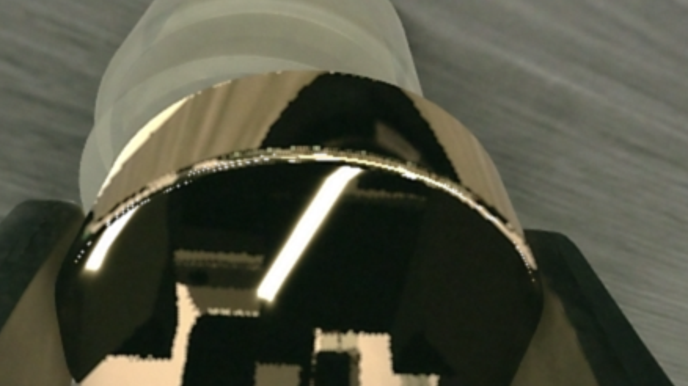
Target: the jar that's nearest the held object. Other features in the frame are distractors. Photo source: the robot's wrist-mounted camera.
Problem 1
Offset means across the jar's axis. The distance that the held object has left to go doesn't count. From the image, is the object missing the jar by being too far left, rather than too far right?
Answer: No
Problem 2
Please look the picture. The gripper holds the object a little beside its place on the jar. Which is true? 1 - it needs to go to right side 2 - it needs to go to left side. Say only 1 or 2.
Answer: 2
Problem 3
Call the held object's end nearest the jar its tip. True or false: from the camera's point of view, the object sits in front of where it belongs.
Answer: False
